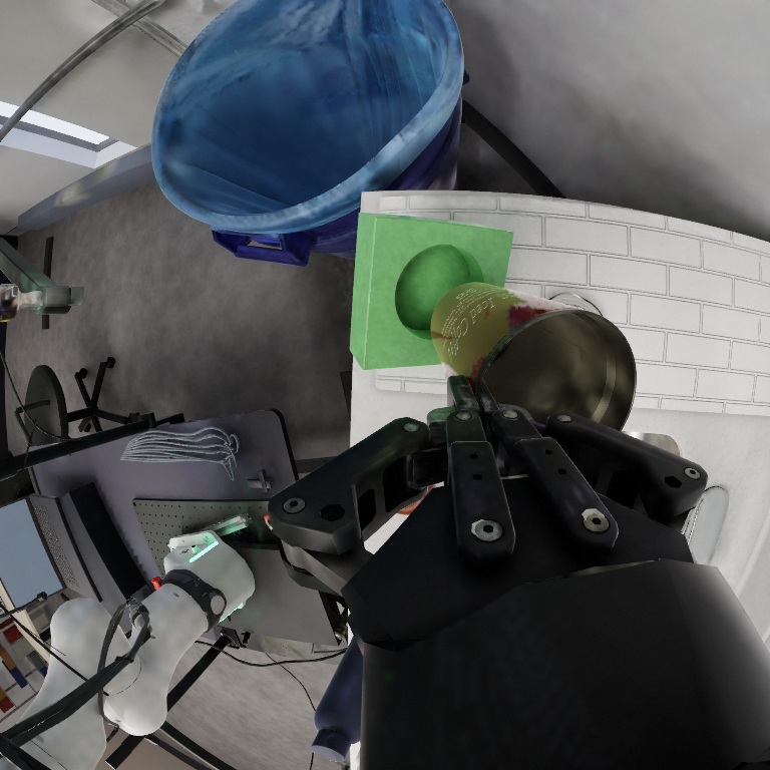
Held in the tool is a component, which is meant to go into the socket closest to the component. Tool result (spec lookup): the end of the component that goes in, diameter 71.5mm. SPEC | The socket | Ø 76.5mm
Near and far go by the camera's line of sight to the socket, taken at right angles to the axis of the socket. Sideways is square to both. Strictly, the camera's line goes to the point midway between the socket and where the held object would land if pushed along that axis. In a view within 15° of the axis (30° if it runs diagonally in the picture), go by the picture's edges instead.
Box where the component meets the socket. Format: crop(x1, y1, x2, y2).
crop(280, 150, 640, 510)
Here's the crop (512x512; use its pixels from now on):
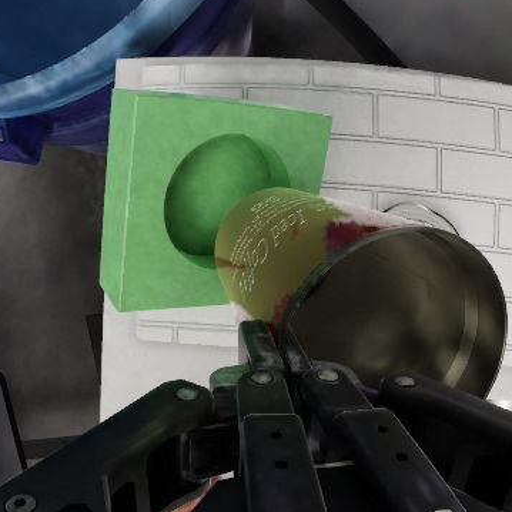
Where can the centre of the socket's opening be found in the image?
[230, 203]
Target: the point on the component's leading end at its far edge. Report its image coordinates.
[322, 281]
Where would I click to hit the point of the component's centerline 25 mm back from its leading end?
[290, 262]
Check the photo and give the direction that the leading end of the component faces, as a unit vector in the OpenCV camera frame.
[-0.07, -0.39, 0.92]
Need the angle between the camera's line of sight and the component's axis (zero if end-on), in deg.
22
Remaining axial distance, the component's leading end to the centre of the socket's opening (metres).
0.0157 m
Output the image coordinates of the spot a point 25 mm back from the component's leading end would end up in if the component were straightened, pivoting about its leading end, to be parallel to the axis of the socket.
[301, 267]
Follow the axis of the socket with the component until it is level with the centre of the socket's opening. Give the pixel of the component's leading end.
[261, 240]
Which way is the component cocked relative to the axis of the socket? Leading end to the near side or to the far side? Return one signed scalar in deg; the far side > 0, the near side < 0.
17
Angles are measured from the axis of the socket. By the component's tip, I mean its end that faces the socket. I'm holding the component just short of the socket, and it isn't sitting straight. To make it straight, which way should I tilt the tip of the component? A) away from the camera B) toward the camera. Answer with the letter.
B
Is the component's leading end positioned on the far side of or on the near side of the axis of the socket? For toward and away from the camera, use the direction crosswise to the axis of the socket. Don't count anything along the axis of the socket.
far side
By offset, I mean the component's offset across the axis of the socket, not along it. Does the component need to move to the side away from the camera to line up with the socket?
No
